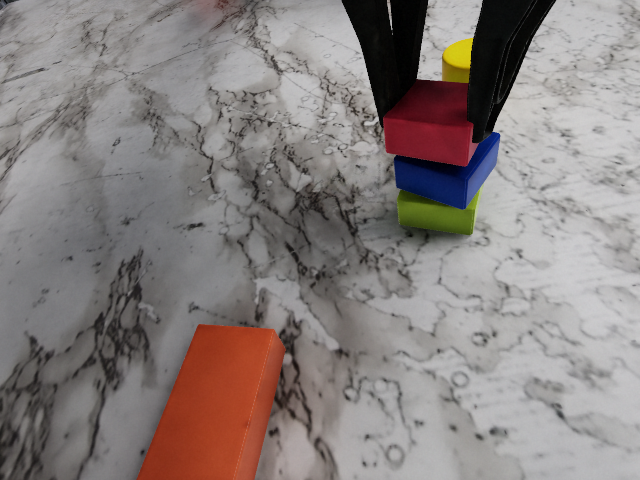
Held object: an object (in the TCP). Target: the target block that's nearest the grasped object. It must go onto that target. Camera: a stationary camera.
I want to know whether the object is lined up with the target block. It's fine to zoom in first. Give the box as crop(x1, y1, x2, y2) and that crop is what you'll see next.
crop(290, 30, 520, 260)
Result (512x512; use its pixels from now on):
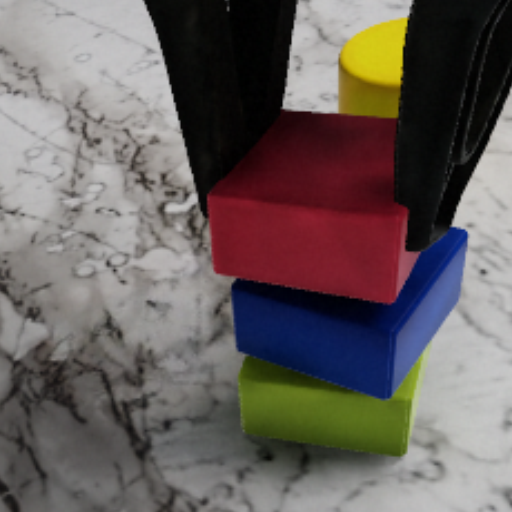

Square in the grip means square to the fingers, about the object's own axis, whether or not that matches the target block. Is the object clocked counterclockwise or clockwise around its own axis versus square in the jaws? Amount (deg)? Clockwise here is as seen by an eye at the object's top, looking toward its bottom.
Counterclockwise, 1°

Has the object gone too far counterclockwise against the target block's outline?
Yes

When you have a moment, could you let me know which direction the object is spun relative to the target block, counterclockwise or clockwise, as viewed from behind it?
Counterclockwise

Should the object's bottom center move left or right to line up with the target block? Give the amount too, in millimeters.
Right, 3.1 mm

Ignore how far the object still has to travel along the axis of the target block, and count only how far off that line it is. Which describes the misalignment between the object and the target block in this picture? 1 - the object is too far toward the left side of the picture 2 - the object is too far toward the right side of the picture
1

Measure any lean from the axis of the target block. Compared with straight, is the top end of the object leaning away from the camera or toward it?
Away

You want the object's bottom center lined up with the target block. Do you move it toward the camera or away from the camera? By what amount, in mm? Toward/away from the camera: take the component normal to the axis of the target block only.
Toward, 1.1 mm

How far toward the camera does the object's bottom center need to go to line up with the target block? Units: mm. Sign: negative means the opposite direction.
1.1

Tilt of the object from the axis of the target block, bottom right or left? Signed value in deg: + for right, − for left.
-1

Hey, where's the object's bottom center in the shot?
(329,240)

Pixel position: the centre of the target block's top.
(348,257)

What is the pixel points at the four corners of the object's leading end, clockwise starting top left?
(276,185), (446,206), (393,307), (211,275)

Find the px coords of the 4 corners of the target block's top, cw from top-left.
(309,191), (473,227), (394,336), (225,286)

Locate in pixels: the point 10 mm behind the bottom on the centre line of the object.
(330,187)

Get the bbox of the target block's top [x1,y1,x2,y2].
[225, 191, 473, 336]

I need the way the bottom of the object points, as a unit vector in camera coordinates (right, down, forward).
[0.18, 0.69, 0.70]

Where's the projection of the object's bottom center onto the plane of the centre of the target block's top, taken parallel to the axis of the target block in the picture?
(329,254)

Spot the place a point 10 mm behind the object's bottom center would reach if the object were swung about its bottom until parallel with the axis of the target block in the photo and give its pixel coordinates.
(330,189)
